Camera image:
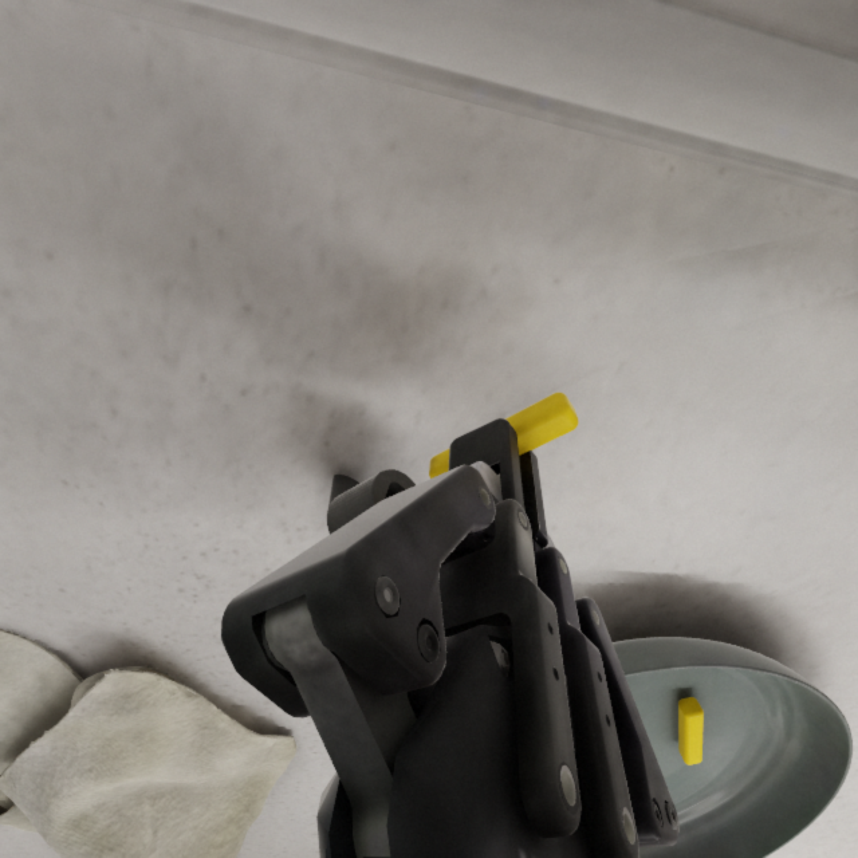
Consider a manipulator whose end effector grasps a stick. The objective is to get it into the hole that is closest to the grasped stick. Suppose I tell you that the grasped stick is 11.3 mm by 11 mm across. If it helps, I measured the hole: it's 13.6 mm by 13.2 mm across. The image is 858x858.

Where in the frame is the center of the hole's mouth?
(400, 502)

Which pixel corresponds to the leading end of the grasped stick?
(434, 476)

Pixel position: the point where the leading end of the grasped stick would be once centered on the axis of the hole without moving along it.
(434, 485)

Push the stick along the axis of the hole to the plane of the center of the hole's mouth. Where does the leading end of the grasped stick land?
(401, 493)

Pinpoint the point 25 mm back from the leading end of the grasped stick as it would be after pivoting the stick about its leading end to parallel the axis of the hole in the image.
(489, 449)

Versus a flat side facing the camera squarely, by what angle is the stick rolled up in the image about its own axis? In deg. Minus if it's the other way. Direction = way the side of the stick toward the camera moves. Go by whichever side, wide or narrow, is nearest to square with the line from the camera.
-35

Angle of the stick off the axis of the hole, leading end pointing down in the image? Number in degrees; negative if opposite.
0

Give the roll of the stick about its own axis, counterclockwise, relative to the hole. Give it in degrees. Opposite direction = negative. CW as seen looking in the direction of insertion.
0

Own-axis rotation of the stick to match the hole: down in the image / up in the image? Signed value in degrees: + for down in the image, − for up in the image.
0

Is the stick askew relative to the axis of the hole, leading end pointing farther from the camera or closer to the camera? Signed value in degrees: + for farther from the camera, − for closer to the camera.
-14

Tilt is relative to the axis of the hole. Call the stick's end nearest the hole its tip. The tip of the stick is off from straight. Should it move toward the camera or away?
away

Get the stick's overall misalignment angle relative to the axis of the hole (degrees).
14
